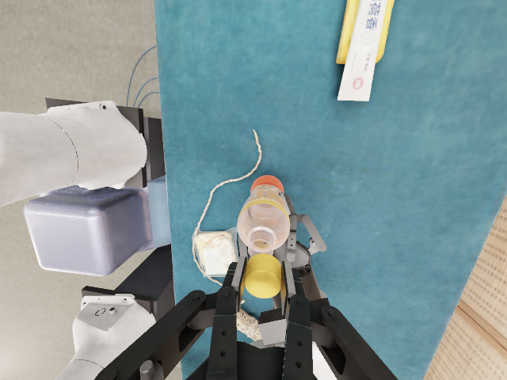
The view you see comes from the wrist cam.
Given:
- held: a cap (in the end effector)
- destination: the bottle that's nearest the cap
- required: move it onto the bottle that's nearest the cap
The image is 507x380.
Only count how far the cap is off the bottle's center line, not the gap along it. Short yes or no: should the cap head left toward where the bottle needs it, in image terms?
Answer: Yes
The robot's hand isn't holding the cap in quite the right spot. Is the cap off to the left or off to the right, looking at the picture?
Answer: It's off to the right.
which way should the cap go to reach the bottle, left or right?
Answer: left
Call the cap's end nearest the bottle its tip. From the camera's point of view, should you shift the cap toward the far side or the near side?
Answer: The near side
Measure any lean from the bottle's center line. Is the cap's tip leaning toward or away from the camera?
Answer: It's leaning toward the camera.
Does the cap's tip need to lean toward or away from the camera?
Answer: It needs to lean away from the camera.
